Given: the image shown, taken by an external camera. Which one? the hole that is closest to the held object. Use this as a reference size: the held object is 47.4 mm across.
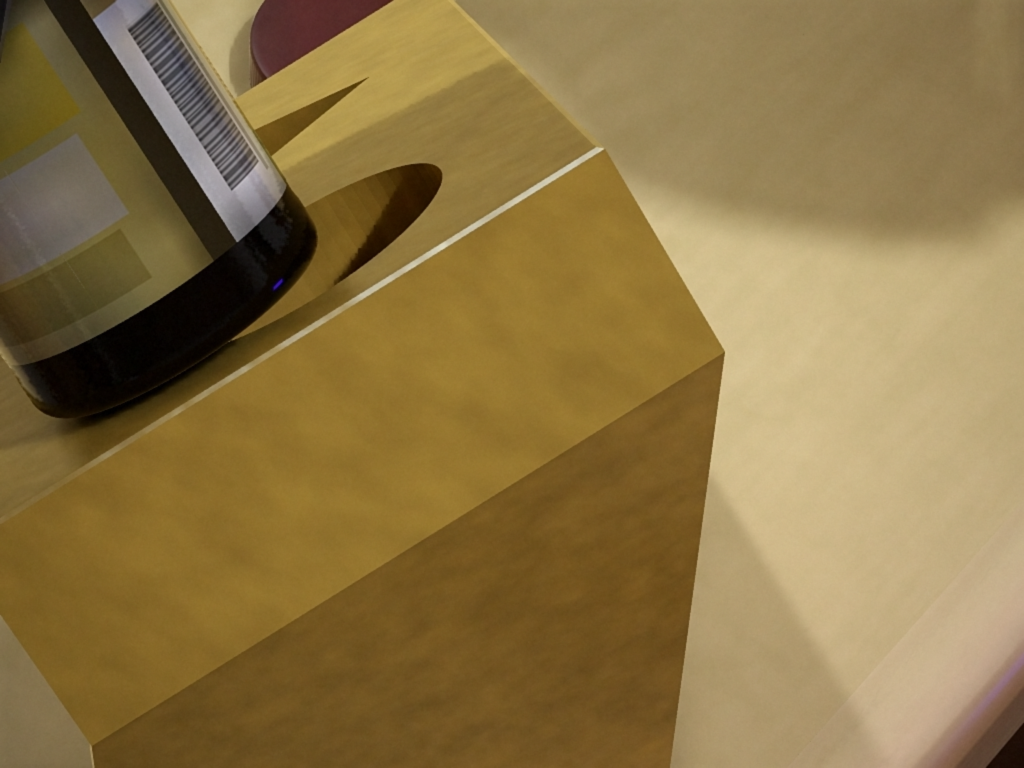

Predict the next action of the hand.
Swing the held object's rear end 2° toward the camera, pivoting on its leading end. Shift the held object 19.3 mm right and 5.5 mm away from the camera. Then push it straight in.
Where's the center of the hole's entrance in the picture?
x=298, y=257
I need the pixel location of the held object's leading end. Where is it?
x=187, y=332
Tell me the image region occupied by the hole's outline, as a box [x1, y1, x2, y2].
[156, 163, 441, 354]
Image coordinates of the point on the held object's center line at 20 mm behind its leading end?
x=110, y=216
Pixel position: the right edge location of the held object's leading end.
x=321, y=245
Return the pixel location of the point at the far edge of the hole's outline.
x=274, y=225
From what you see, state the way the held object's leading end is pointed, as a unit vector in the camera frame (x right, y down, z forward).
[0.51, 0.81, 0.28]
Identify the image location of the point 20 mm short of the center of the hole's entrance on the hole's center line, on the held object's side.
x=225, y=141
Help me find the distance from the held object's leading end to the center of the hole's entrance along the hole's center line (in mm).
0.9 mm
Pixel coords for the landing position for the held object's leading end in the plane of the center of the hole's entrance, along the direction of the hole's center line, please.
x=190, y=337
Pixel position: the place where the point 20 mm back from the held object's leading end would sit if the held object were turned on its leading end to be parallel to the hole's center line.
x=111, y=216
